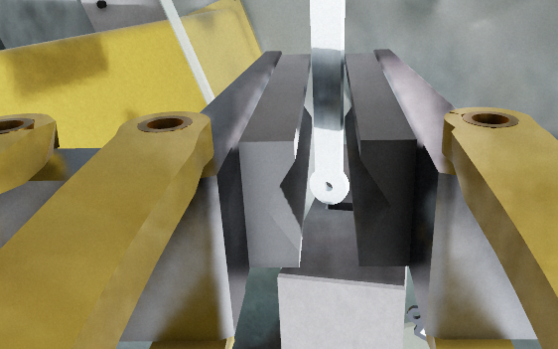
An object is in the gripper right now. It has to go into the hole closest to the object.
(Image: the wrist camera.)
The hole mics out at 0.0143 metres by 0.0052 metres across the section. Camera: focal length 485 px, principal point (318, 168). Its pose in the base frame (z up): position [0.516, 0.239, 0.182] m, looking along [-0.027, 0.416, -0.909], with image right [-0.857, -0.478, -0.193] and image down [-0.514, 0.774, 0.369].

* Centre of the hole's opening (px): (350, 206)
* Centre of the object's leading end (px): (329, 202)
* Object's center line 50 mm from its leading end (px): (327, 30)
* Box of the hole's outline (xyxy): [324, 201, 375, 212]
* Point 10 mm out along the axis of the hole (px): (350, 175)
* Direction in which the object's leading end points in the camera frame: [0.02, 0.90, 0.44]
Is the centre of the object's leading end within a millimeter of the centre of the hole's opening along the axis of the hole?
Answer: Yes
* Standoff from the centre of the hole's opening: 0.0002 m
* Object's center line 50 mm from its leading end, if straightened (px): (327, 28)
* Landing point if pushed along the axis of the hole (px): (329, 202)
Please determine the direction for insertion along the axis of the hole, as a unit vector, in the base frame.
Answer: [-0.50, 0.87, 0.00]
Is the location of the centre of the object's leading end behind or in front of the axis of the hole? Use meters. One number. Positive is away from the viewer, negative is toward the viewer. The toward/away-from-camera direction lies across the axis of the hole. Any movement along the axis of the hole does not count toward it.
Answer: 0.0028
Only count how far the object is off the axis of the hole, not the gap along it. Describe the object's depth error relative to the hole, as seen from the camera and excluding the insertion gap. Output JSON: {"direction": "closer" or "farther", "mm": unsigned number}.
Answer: {"direction": "farther", "mm": 2.8}
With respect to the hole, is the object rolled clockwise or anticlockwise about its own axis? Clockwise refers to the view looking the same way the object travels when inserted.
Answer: Clockwise
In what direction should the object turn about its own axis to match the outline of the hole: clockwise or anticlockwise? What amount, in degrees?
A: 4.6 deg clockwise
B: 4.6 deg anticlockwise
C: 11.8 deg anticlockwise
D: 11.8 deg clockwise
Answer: C
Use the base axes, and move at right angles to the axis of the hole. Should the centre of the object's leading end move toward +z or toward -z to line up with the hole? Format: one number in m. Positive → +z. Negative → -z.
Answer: 0.0019
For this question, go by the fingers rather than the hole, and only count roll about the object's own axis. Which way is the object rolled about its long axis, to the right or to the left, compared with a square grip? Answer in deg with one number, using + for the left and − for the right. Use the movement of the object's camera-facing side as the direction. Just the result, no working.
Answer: 22.0
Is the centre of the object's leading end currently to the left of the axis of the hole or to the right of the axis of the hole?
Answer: Left
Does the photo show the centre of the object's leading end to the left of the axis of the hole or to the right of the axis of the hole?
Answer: Left
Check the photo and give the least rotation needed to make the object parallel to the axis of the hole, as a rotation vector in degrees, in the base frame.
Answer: [4, 2, 1]
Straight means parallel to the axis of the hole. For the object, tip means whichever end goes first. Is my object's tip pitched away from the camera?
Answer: Yes.
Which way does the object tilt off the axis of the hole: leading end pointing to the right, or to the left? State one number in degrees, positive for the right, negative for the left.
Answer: -0.1
